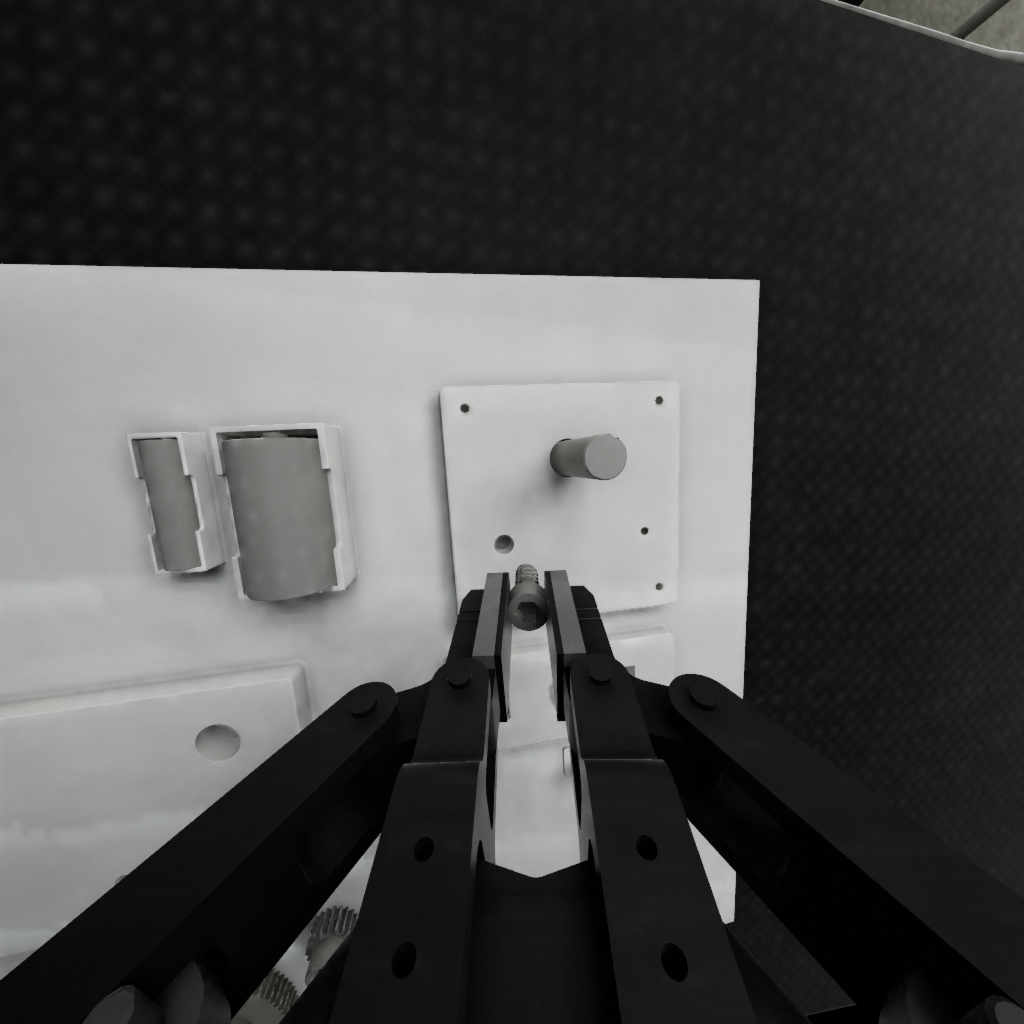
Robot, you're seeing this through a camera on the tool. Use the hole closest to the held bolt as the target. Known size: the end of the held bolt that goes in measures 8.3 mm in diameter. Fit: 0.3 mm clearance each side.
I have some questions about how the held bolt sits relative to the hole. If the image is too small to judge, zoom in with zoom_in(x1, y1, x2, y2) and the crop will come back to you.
zoom_in(460, 510, 590, 640)
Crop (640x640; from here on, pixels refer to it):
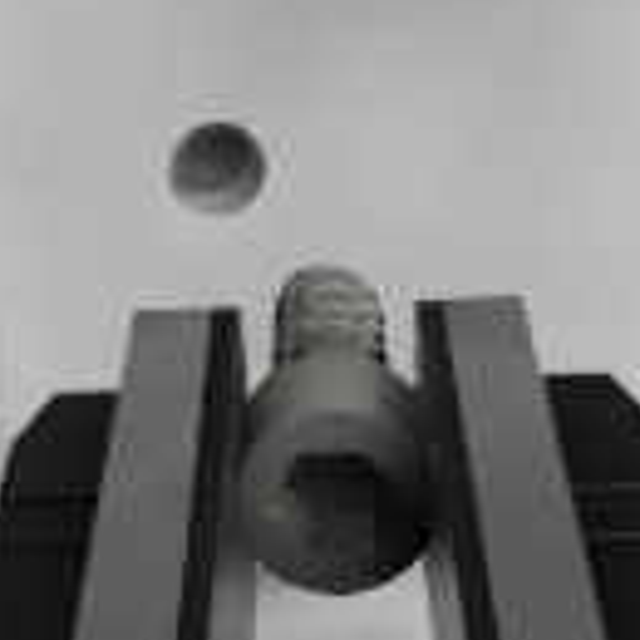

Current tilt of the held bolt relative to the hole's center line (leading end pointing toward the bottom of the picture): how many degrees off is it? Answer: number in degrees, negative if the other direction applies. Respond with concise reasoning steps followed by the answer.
Leading end at (328, 313)
20 mm back along its center line: (334, 439)
If it were straight, that would be at (390, 406)
The difference has a component of 32.1 px toward the bottom of the picture
At about 14.66 px/mm, that's 32.1 / 14.66 = 2.2 mm
Its back end leans asin(2.2 / 20) = 6° that way, so its leading end points toward the top of the picture
Answer: -6

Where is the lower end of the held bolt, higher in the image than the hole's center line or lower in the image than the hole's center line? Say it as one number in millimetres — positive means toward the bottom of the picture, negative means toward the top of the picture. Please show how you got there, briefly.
Leading end at (328, 313), hole at (217, 171)
Gap along the axis ≈ 31.4 mm
Pushed straight in, it lands at (260, 212)
Its miss has a component of 42.4 px toward the bottom of the picture
Scale that way ≈ 10.46 px/mm
Offset = 42.4 / 10.46 = 4.1 mm
Answer: +4.1

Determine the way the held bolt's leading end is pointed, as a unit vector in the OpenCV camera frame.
[0.02, -0.24, 0.97]
